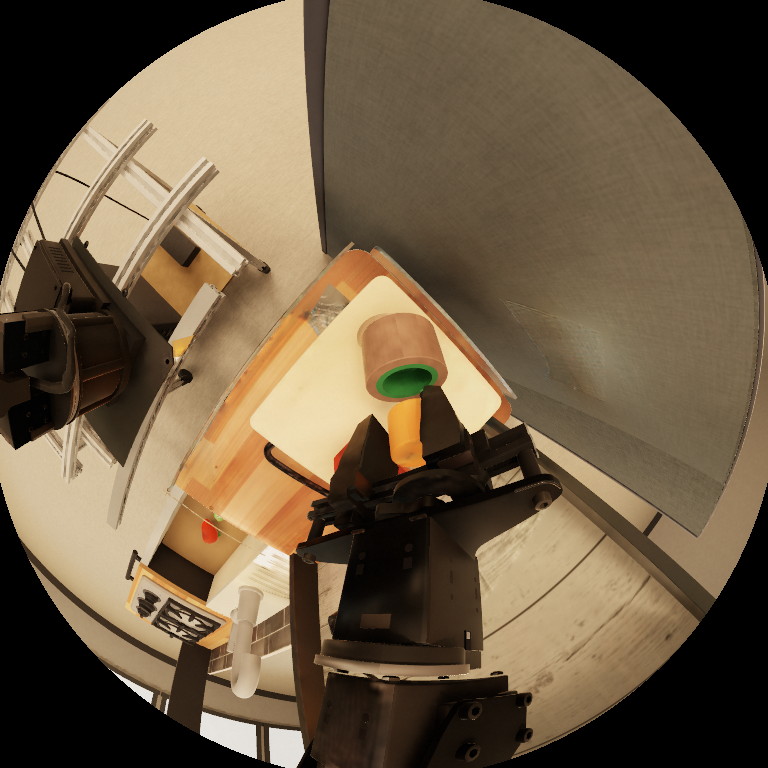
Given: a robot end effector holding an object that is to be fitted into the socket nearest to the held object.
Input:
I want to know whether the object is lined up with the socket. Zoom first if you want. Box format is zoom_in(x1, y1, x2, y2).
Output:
zoom_in(310, 320, 480, 490)
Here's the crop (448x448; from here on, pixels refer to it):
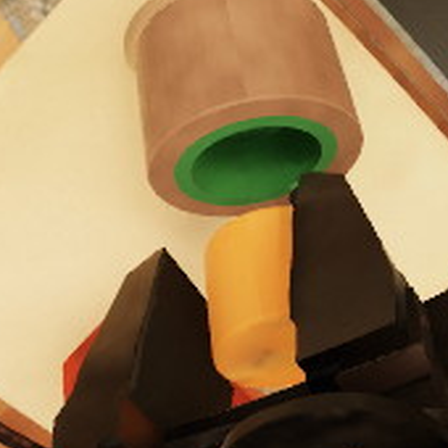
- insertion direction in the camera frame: [-0.13, -0.84, 0.52]
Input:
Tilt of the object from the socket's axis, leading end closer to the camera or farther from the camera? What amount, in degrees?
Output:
farther, 14 degrees
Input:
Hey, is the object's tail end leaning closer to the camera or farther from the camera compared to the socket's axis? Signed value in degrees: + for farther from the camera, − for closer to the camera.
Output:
-14
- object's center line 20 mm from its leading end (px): (285, 332)
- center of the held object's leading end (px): (270, 248)
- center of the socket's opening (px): (257, 164)
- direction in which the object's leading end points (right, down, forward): [-0.08, -0.70, 0.71]
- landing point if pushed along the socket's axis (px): (254, 172)
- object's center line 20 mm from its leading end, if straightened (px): (288, 342)
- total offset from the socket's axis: 2.8 mm
